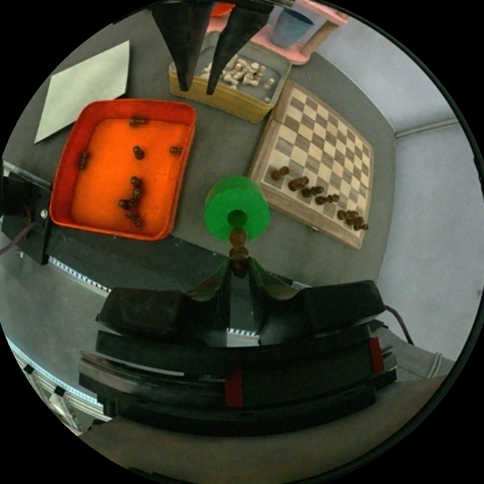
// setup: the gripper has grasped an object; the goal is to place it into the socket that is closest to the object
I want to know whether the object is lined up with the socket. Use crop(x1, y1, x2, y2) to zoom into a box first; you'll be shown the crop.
crop(190, 180, 290, 280)
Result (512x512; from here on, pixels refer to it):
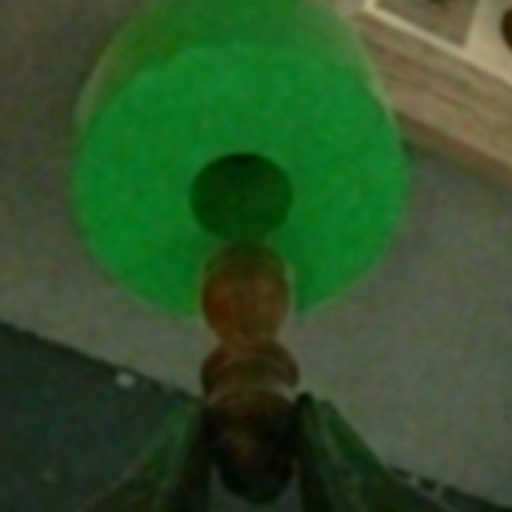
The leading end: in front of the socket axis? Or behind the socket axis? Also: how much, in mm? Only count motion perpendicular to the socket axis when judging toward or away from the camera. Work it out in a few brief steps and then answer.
Leading end at (245, 277), socket at (241, 197)
Gap along the axis ≈ 15.2 mm
Pushed straight in, it lands at (242, 232)
Its miss has a component of 34.4 px away from the viewer
Scale that way ≈ 3.96 px/mm
Offset = 34.4 / 3.96 = 8.7 mm
So: behind, 8.7 mm
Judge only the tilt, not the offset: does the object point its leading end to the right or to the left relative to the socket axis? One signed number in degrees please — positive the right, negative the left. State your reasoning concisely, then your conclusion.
Leading end at (245, 277)
50 mm back along its center line: (254, 463)
If it were straight, that would be at (258, 478)
The difference has a component of 3.7 px to the left
At about 6.42 px/mm, that's 3.7 / 6.42 = 0.6 mm
Its tail end leans asin(0.6 / 50) = 1° that way, so its leading end points to the right
So: +1
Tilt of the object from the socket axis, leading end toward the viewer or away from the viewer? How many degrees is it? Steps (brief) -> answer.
If it were straight, the object would be seen about 39° from end-on
It's seen about 35° from end-on
Its tail end leans 39 - 35 = 4° toward the viewer, so its leading end points away from the viewer
So: away, 4 degrees
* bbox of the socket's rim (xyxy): [189, 153, 293, 240]
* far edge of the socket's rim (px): (244, 240)
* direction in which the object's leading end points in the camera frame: [-0.04, -0.60, 0.80]
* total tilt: 4 degrees
